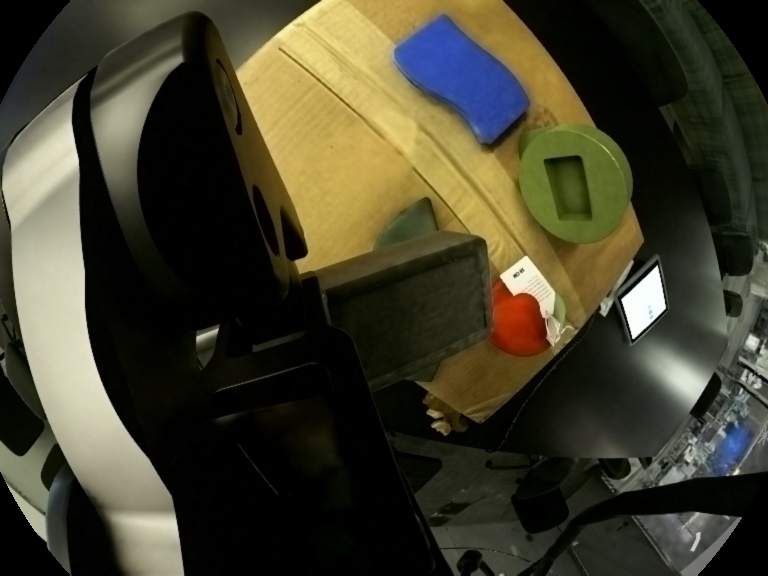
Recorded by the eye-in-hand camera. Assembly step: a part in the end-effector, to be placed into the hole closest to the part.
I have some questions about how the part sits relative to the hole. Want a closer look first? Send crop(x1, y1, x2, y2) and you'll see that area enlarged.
crop(270, 40, 650, 420)
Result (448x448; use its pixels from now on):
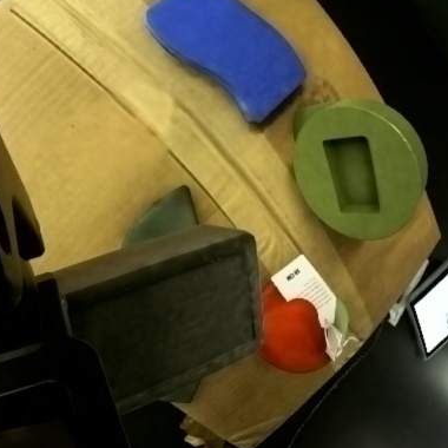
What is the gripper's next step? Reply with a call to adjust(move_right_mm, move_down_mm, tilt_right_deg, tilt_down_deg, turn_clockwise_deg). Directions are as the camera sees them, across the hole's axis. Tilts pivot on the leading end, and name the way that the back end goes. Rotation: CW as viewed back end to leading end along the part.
adjust(0.9, -2.4, 16, 2, -1)
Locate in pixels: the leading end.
(240, 283)
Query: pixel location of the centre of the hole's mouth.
(353, 176)
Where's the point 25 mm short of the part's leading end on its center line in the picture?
(188, 305)
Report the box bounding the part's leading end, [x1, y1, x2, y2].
[210, 224, 268, 346]
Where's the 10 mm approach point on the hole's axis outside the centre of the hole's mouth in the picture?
(347, 181)
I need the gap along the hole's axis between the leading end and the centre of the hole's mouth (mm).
124.2
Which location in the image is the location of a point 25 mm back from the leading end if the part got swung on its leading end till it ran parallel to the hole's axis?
(199, 319)
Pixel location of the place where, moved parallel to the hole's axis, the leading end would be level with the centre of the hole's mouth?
(350, 178)
